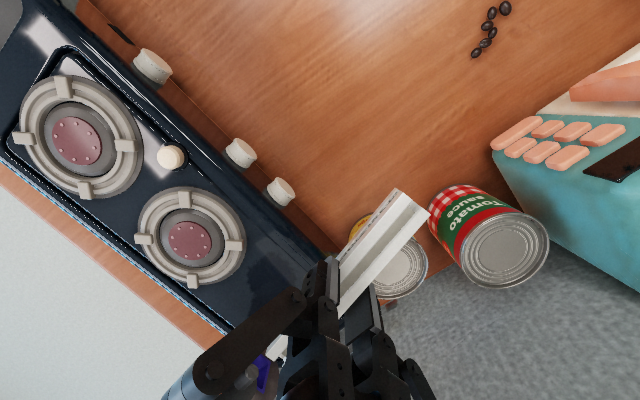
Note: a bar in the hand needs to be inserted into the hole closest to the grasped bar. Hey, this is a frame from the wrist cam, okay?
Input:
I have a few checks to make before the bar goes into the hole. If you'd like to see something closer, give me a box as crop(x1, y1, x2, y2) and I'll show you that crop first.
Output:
crop(180, 270, 310, 400)
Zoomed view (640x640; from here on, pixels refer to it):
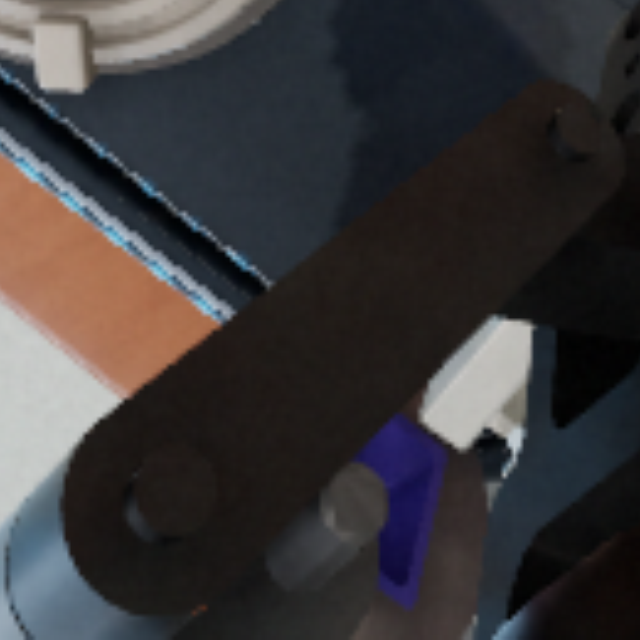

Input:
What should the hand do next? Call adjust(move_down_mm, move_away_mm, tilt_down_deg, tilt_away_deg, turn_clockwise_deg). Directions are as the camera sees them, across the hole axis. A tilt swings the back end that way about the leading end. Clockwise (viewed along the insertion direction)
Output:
adjust(-3.0, 8.4, 11, 0, -6)

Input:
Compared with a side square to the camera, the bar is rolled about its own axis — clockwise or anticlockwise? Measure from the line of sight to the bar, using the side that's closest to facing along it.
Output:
anticlockwise
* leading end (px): (498, 407)
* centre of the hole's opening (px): (366, 477)
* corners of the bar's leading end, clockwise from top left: (452, 312), (569, 396), (548, 511), (417, 419)
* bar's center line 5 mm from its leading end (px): (519, 382)
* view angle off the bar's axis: 54°
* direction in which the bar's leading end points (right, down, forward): [-0.61, 0.77, 0.17]
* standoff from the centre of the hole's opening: 32.1 mm
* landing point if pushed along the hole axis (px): (341, 523)
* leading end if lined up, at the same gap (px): (517, 364)
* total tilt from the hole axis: 11°
